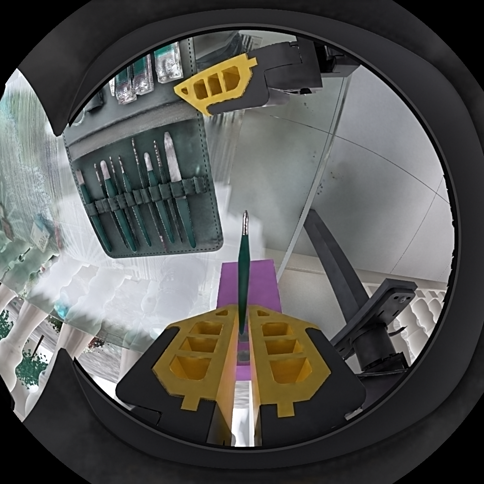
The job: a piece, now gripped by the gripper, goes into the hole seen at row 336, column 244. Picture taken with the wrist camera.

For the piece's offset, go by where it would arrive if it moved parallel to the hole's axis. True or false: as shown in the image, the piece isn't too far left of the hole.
False
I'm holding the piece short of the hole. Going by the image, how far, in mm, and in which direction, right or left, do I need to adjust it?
1 mm, right
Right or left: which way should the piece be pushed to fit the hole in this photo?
It should be pushed to the right.
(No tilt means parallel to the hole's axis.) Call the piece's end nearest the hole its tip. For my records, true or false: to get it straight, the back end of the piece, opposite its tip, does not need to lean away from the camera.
True
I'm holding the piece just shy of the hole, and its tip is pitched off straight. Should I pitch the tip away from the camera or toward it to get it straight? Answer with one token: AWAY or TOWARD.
AWAY
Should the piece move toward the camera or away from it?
away
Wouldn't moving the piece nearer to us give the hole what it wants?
No
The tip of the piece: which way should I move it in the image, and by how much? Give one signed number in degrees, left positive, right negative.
-8°
